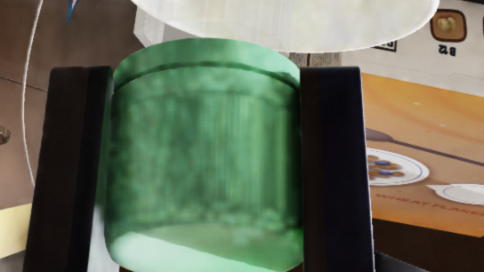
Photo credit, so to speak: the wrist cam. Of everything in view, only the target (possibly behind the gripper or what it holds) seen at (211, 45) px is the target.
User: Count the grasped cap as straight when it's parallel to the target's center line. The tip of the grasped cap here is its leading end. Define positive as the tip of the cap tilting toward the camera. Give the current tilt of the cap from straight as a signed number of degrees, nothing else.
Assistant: -9
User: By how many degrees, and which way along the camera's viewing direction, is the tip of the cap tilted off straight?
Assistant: 9° away from the camera
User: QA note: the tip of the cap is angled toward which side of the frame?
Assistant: Left
